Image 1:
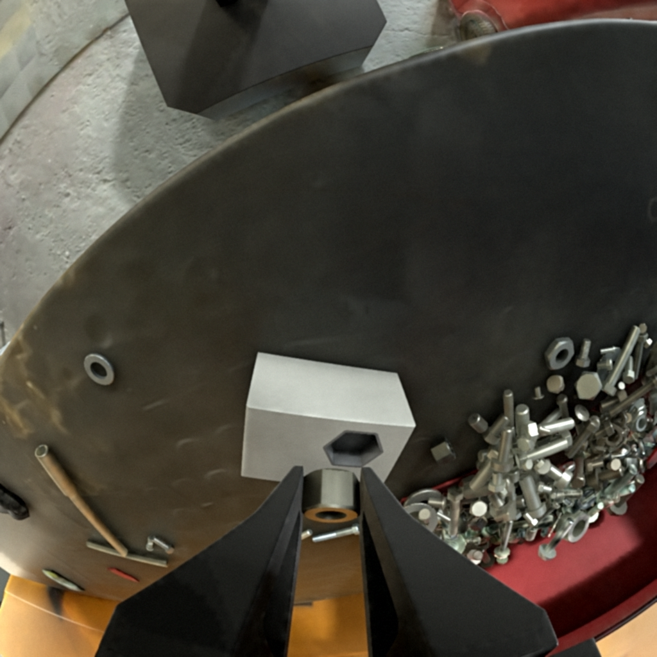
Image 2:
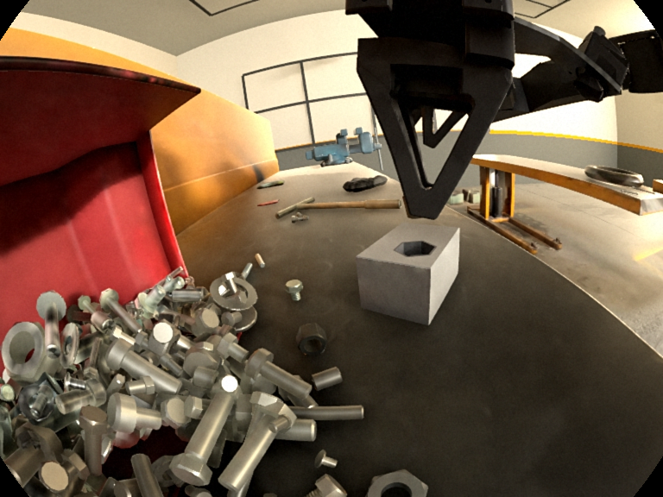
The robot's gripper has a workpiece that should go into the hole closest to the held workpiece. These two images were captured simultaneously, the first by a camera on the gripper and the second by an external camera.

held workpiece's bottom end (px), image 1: [331, 478]
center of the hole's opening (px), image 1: [353, 450]
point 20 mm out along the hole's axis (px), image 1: [360, 494]
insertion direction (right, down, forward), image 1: [-0.05, -0.49, 0.87]
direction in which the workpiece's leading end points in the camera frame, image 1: [0.02, -0.65, 0.76]
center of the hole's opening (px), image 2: [415, 248]
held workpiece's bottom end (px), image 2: [425, 214]
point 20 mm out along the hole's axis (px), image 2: [413, 211]
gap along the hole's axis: 16 mm
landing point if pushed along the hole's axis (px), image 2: [425, 242]
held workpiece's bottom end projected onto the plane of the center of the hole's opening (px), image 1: [329, 443]

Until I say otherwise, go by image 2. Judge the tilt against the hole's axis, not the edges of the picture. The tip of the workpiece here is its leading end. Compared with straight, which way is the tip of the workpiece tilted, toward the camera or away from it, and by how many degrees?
Toward the camera, 6°

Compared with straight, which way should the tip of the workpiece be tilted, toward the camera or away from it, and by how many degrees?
Away from the camera, 6°

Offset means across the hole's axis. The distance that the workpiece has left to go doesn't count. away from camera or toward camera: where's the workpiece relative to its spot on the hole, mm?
away from camera, 9 mm

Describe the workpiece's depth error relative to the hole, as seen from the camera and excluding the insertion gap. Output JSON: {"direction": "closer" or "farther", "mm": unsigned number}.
{"direction": "farther", "mm": 9}

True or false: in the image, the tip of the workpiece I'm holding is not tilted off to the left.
True

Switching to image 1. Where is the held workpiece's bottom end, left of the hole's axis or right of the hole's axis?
left

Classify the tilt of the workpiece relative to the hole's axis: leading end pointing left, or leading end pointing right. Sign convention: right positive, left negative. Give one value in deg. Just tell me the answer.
5
